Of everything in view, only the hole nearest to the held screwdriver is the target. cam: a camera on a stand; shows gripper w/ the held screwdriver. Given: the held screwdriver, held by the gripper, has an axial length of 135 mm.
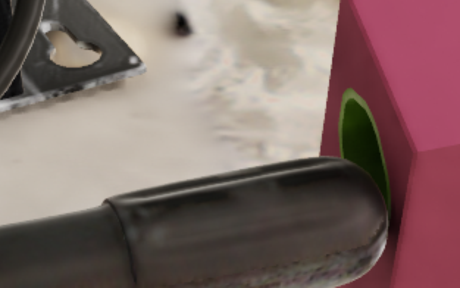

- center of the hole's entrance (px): [364, 167]
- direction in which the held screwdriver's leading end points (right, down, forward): [0.92, -0.15, 0.36]
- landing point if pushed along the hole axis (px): [387, 209]

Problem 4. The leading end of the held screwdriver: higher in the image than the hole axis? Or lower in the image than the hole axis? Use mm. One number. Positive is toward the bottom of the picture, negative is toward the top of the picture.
7.1

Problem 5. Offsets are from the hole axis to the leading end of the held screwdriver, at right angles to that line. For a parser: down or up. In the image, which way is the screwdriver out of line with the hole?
down

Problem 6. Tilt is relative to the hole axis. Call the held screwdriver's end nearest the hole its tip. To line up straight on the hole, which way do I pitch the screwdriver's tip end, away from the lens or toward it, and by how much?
Toward the lens, 3°

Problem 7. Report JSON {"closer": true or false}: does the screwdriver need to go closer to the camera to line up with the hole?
{"closer": false}

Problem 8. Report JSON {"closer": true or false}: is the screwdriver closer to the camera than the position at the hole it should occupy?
{"closer": true}
